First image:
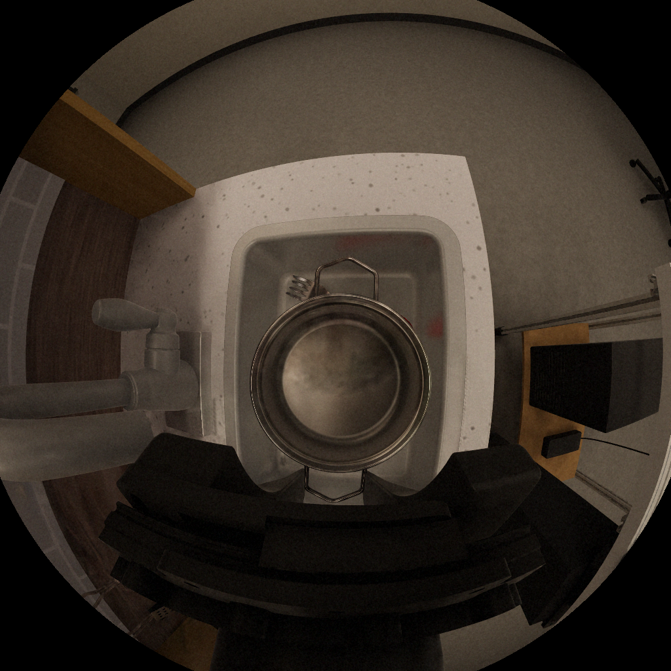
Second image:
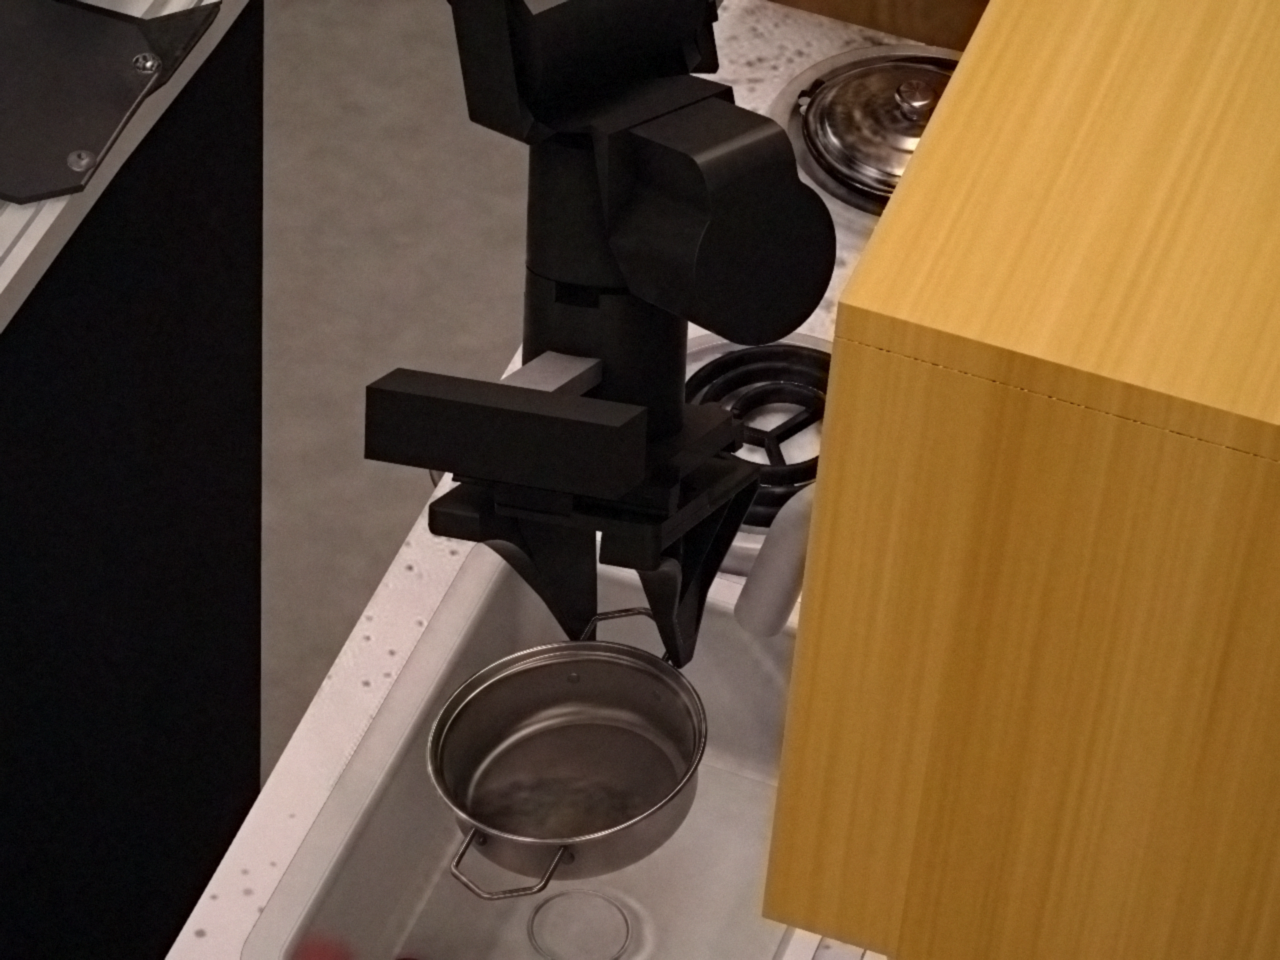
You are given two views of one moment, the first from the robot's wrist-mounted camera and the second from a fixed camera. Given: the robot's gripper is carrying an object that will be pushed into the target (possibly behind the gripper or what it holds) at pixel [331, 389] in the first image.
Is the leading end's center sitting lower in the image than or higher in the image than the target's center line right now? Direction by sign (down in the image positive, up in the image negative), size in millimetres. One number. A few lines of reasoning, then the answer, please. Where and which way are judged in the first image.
Leading end at [340, 381], target at [331, 389]
Gap along the axis ≈ 13.2 mm
Pushed straight in, it lands at [343, 378]
Its miss has a component of 11.1 px up in the image
Scale that way ≈ 1.41 px/mm
Offset = 11.1 / 1.41 = 7.9 mm
=> -7.9
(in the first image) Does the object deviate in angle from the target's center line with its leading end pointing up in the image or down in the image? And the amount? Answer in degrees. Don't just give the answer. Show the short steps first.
Leading end at [340, 381]
30 mm back along its center line: [341, 386]
If it were straight, that would be at [330, 387]
The difference has a component of 1.6 px up in the image
At about 1.87 px/mm, that's 1.6 / 1.87 = 0.9 mm
Its back end leans asin(0.9 / 30) = 2° that way, so its leading end points down in the image
=> 2° down
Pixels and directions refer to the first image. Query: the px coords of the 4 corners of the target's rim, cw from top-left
[244, 241], [440, 230], [425, 528], [243, 505]
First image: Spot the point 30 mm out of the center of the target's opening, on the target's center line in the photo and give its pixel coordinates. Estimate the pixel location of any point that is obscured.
[321, 397]
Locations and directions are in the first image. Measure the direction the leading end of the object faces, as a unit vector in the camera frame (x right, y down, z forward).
[0.01, 0.09, 1.00]
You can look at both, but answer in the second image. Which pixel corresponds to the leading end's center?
[577, 798]
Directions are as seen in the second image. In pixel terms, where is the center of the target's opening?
[603, 814]
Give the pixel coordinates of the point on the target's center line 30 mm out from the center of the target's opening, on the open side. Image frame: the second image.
[608, 757]
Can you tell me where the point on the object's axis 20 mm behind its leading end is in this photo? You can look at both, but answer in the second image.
[569, 758]
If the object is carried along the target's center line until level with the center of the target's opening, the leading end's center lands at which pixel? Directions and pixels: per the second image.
[575, 822]
